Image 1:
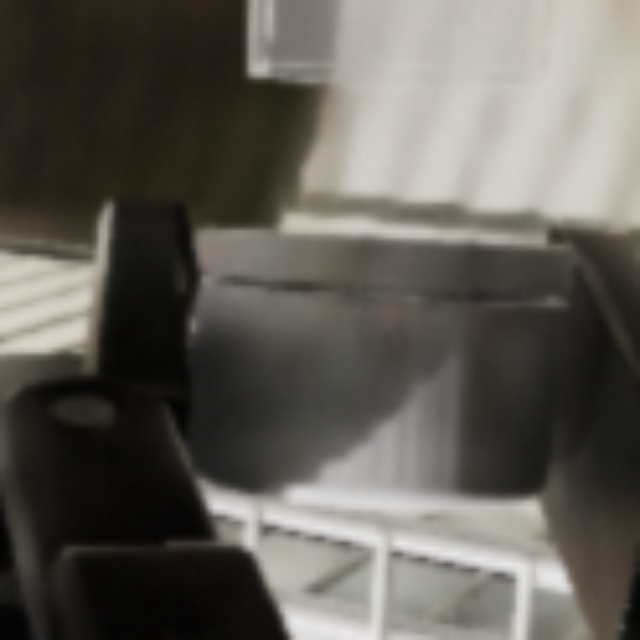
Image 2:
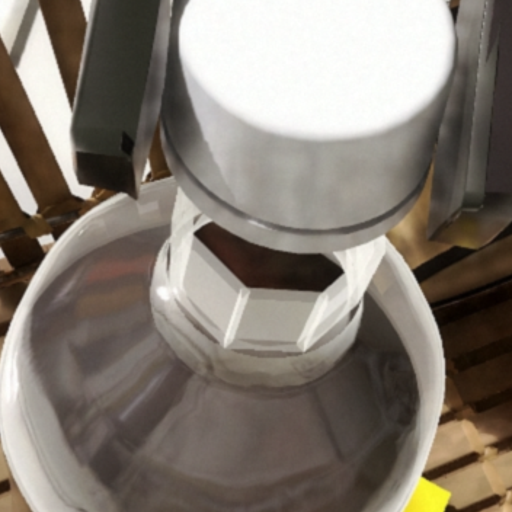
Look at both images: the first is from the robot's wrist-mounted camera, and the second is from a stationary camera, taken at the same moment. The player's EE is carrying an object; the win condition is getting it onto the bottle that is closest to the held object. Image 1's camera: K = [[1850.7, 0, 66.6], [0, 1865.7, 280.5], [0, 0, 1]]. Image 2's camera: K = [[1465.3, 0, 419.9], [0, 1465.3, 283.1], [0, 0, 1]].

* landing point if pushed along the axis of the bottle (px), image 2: (279, 188)
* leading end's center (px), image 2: (296, 137)
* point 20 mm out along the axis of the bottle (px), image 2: (313, 127)
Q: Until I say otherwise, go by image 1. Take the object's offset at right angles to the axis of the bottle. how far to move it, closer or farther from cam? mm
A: farther, 3 mm
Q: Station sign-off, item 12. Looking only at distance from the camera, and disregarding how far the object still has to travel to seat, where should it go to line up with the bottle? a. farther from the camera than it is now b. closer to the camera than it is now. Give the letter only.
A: a
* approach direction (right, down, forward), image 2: [-0.23, 0.39, 0.89]
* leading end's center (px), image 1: (383, 237)
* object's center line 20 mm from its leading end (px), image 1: (369, 478)
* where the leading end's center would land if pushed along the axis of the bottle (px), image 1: (391, 77)
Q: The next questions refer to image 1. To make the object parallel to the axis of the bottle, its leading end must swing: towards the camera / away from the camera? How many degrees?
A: towards, 9°
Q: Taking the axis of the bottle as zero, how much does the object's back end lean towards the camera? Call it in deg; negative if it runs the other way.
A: 9
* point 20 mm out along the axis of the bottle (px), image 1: (387, 313)
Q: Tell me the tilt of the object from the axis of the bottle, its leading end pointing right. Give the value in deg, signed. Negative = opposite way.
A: 0
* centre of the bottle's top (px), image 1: (400, 75)
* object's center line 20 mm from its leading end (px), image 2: (324, 19)
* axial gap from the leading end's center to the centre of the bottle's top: 13 mm
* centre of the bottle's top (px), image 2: (285, 207)
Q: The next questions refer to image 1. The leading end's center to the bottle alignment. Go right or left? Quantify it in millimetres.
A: right, 1 mm
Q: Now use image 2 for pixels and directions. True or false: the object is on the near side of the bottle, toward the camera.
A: False
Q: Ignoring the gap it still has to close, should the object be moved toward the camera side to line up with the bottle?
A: Yes
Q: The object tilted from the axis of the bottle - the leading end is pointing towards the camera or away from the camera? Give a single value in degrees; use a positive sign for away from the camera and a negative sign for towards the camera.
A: -8
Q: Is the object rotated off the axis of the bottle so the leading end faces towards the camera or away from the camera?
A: towards
